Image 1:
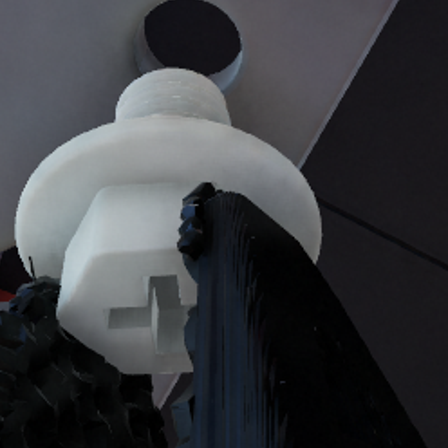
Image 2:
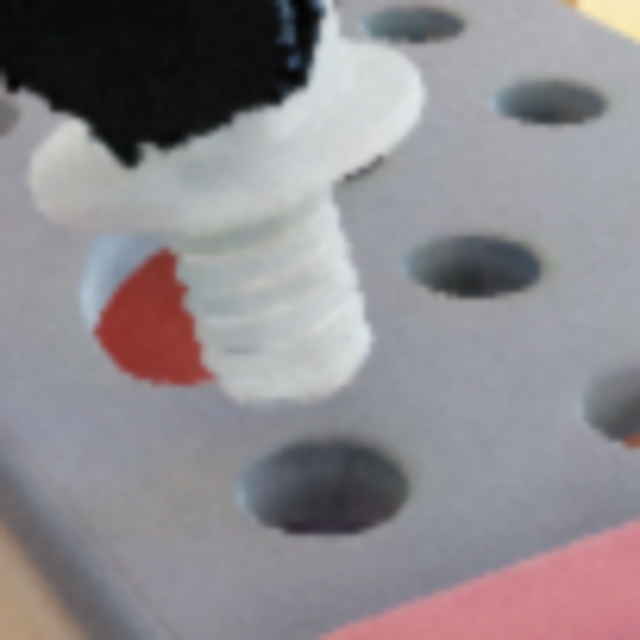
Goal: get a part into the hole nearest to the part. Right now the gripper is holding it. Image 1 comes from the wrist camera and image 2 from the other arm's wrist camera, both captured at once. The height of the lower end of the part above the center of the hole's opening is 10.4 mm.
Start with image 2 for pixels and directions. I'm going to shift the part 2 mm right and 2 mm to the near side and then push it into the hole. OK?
Not yet. Tilt the part's rear end 13.9° right and 2.3° to the near side, pivoting on its leading end. Then make that move, and slide it straight in.
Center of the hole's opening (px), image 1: (187, 52)
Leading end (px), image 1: (173, 104)
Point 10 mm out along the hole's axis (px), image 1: (177, 79)
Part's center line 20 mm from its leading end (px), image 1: (170, 209)
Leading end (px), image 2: (298, 375)
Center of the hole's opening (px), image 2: (324, 485)
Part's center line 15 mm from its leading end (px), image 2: (255, 228)
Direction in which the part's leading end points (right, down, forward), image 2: [0.23, 0.83, 0.51]
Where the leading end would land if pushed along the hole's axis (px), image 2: (298, 470)
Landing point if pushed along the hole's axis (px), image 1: (184, 73)
